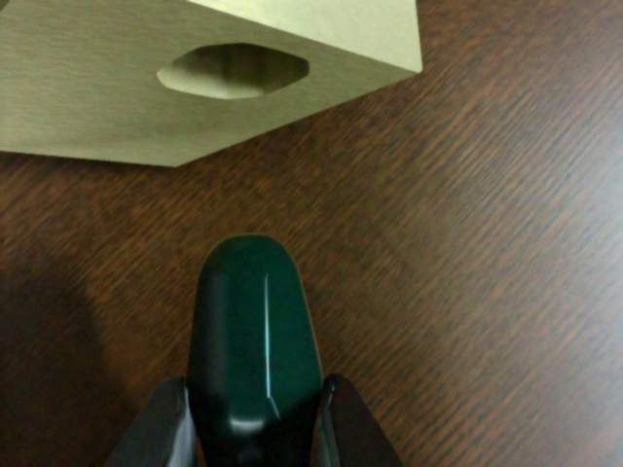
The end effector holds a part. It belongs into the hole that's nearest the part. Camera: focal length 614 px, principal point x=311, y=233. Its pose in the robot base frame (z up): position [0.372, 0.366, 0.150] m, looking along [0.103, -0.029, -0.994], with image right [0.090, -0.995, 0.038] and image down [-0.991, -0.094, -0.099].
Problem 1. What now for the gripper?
Swing the part's back end 5° nearer to the camera, pivoting on its leading end. Move the part 4.5 mm nearer to the camera. Then push it straight in.
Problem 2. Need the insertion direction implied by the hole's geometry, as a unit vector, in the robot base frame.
[0.98, 0.17, 0.00]
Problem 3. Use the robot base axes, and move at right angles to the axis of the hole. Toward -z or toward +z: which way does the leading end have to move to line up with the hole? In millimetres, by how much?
+z, 4.5 mm
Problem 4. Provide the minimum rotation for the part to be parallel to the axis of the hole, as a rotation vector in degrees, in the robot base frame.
[-1, 5, 1]
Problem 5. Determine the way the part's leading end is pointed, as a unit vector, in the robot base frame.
[0.99, 0.15, 0.09]
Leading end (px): x=247, y=233
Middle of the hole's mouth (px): x=234, y=74
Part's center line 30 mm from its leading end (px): x=257, y=429
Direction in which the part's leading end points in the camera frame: [-0.06, -1.00, 0.01]
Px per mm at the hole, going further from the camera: 2.4
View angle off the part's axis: 89°
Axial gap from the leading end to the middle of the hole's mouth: 23.4 mm
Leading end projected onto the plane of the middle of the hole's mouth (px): x=235, y=84
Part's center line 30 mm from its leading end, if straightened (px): x=262, y=433
